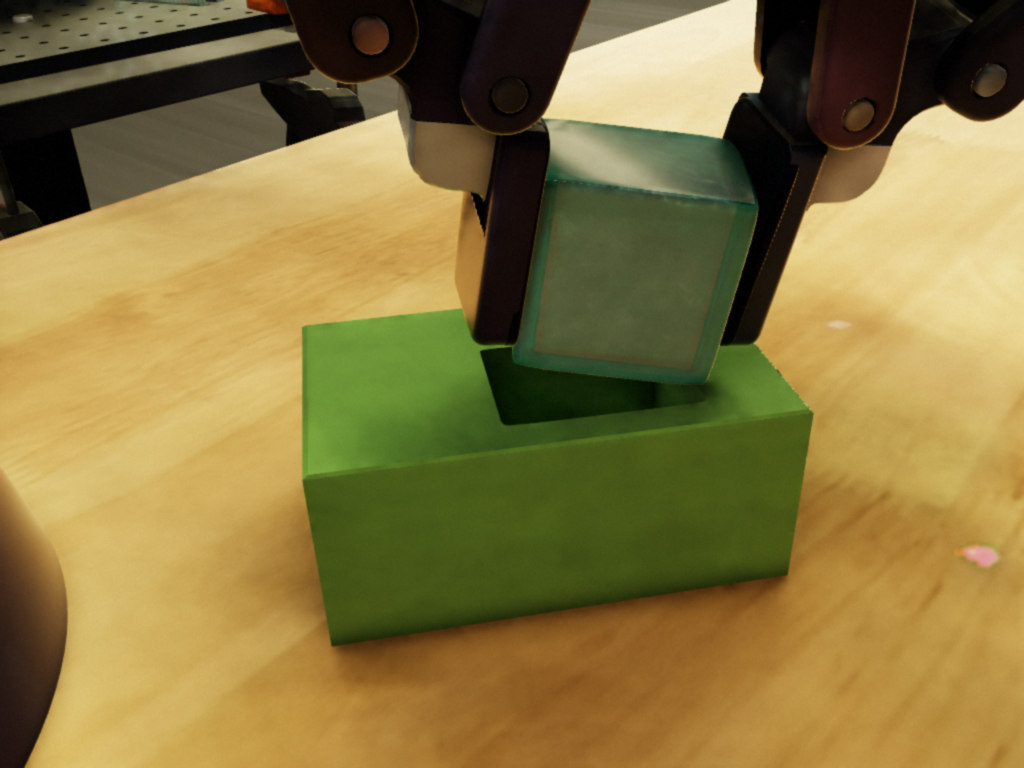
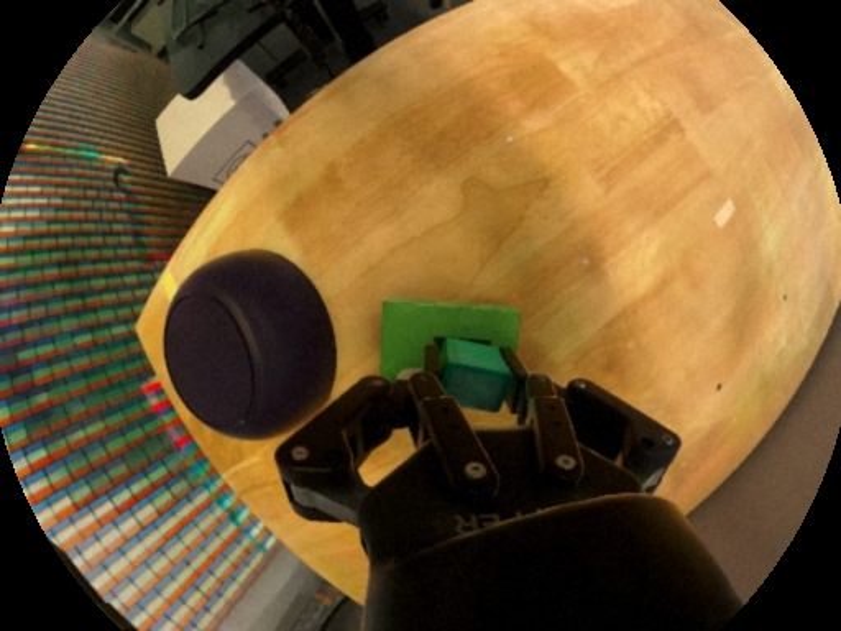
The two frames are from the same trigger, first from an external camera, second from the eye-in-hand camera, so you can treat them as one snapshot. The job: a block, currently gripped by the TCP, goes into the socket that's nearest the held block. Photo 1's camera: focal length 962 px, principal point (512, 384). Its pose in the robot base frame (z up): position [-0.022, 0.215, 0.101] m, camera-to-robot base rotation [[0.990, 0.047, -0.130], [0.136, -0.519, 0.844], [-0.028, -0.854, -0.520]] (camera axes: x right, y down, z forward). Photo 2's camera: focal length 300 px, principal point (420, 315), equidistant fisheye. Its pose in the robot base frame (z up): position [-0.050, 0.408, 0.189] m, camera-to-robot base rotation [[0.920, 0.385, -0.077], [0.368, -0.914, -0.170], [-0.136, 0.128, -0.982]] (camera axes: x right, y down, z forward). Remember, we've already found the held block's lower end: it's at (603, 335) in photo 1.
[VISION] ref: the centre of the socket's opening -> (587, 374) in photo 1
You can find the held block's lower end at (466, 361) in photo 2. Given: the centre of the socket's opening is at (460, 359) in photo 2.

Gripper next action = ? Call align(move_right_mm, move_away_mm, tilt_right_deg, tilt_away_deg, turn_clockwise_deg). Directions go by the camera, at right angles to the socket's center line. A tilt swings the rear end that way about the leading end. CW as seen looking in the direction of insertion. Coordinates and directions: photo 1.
align(-2.8, -2.1, -9, 7, -10)
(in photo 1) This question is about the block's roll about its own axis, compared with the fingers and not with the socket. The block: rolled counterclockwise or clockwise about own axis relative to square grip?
clockwise
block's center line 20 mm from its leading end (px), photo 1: (625, 236)
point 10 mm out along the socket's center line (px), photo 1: (587, 324)
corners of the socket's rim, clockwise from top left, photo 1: (478, 350), (658, 329), (707, 401), (503, 427)
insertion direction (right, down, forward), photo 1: [0.03, 0.85, 0.52]
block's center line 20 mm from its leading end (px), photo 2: (470, 377)
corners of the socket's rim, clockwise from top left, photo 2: (433, 335), (491, 340), (486, 382), (430, 377)
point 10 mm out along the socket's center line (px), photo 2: (460, 364)
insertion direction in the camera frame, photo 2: [0.14, -0.13, 0.98]
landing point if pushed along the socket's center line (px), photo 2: (466, 358)
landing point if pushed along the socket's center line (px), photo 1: (602, 368)
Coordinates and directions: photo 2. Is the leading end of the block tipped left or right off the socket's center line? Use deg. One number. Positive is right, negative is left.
-6.0
